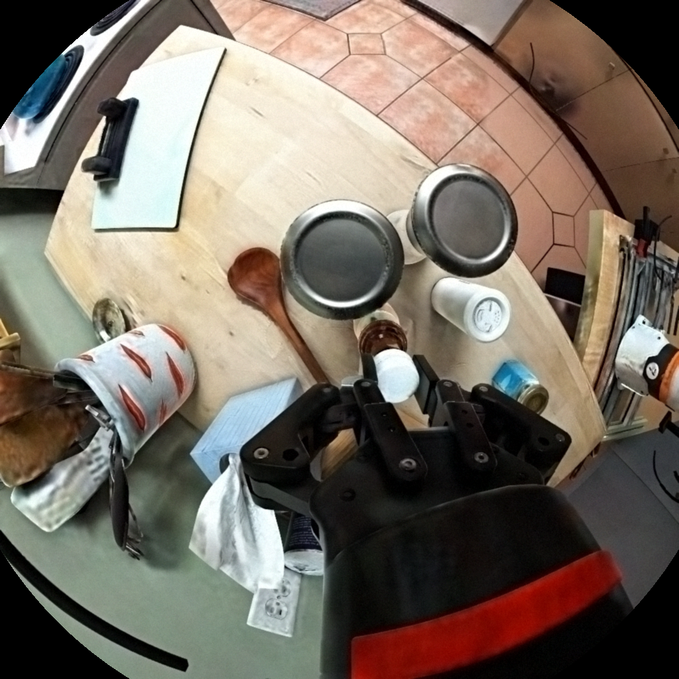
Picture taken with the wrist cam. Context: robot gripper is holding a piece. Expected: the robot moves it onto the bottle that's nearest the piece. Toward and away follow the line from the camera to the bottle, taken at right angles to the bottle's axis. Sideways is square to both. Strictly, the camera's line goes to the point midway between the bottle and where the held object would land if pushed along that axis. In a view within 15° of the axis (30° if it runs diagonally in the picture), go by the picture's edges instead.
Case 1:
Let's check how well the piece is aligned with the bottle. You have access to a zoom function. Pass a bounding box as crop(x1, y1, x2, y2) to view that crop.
crop(350, 320, 450, 420)
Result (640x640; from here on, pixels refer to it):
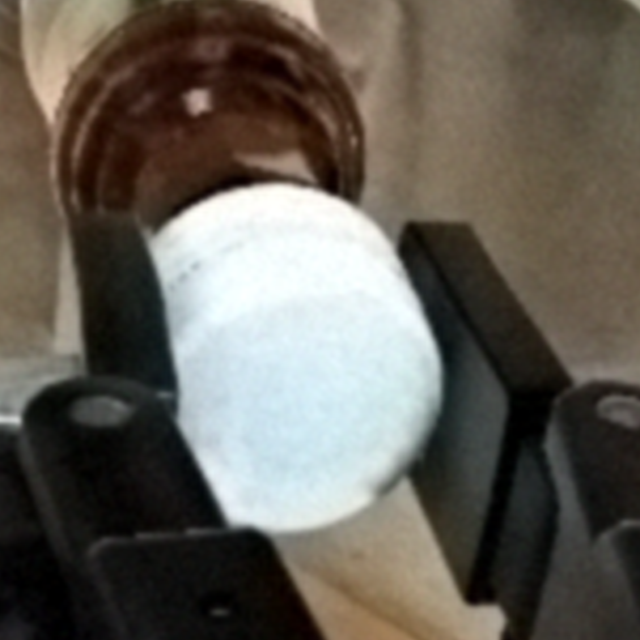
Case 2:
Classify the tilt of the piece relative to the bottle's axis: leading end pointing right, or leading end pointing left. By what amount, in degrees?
Left, 1°
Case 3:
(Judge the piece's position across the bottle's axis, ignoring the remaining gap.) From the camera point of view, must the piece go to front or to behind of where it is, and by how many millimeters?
To behind, 5.2 mm
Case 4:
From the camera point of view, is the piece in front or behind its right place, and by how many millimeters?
In front, 5.2 mm
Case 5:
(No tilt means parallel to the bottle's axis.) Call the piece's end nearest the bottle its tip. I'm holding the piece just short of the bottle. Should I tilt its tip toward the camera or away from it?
Away from the camera.
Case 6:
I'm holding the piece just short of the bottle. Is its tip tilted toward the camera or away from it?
Toward the camera.
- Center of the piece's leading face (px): [262, 316]
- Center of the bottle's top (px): [243, 261]
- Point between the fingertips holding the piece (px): [259, 304]
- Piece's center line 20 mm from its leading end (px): [299, 420]
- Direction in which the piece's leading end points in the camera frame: [0.00, -0.37, 0.93]
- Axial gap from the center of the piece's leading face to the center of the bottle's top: 26.8 mm
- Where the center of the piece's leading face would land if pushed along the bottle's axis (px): [231, 221]
